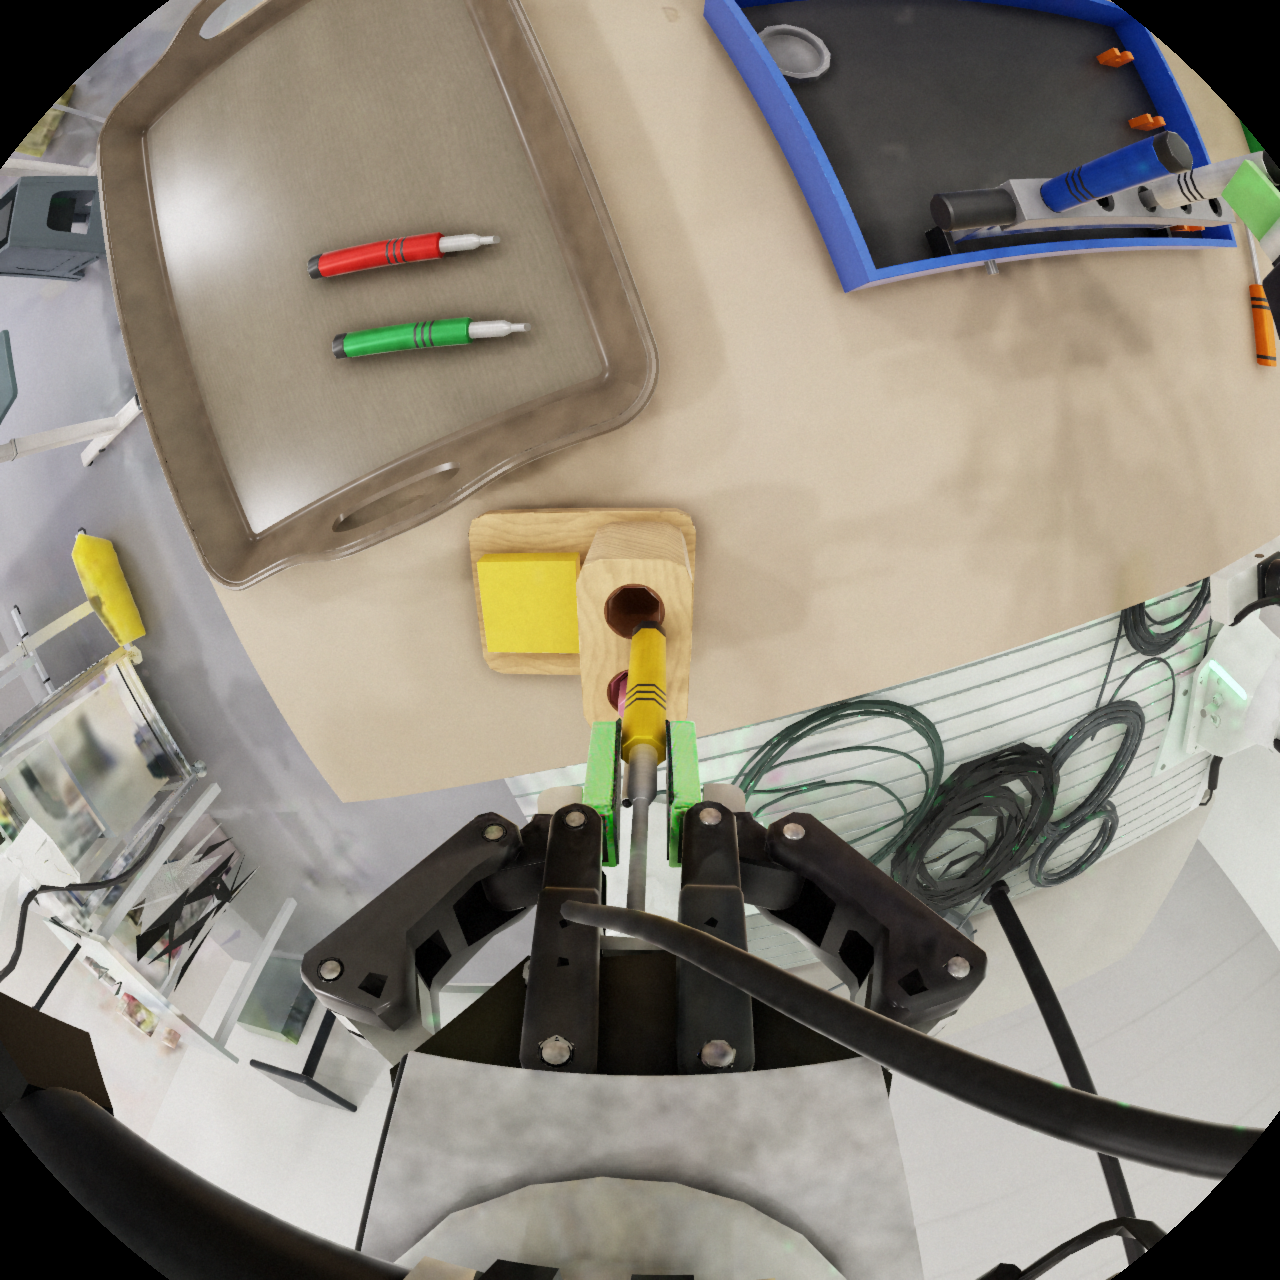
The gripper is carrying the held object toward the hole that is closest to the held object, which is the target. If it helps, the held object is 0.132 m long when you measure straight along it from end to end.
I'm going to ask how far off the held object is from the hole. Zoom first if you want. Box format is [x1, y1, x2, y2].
[550, 530, 720, 700]
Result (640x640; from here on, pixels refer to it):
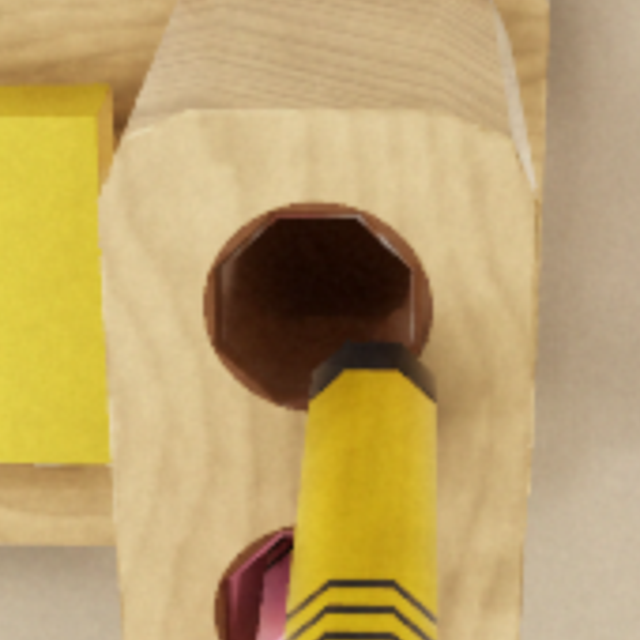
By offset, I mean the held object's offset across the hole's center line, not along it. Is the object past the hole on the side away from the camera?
Yes
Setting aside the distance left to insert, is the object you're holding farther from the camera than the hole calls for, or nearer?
Farther
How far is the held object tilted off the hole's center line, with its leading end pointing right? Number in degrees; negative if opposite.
0
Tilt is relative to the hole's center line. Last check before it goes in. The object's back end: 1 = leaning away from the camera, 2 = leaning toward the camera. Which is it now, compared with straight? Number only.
1
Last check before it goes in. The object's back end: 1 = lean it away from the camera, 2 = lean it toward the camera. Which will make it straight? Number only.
2
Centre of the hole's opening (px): (317, 309)
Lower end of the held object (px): (373, 391)
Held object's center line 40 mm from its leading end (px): (364, 595)
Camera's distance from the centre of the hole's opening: 21.8 cm
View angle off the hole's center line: 23 degrees
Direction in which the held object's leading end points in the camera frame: [0.04, -0.47, 0.88]
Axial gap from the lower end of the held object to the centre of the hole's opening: 2.1 mm
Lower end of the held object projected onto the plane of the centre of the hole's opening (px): (374, 383)
